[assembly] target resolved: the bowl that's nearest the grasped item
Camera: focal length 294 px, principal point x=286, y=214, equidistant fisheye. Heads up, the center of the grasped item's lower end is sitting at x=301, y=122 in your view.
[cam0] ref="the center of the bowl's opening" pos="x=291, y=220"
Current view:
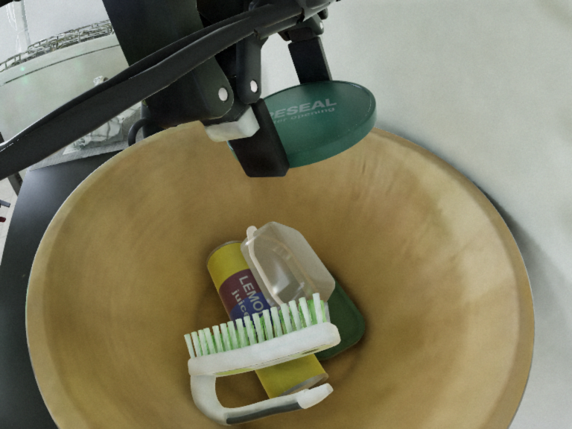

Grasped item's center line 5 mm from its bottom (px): x=299, y=114
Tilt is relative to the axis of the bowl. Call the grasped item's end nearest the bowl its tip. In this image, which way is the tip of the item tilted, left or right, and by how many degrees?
Right, 20 degrees
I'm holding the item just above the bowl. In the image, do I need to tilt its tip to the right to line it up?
No
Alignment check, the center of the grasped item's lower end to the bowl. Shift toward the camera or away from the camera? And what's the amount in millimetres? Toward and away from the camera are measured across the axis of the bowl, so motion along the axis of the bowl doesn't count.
Toward, 37.3 mm
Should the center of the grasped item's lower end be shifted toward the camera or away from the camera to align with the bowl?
Toward
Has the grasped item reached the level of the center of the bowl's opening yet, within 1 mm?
No
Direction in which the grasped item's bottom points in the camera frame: [0.29, 0.67, 0.68]
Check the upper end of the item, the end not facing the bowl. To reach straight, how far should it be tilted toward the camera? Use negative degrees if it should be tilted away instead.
-4°
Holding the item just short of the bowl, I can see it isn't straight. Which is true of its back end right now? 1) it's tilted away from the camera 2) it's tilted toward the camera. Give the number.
2
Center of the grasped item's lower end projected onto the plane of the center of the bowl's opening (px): x=295, y=181
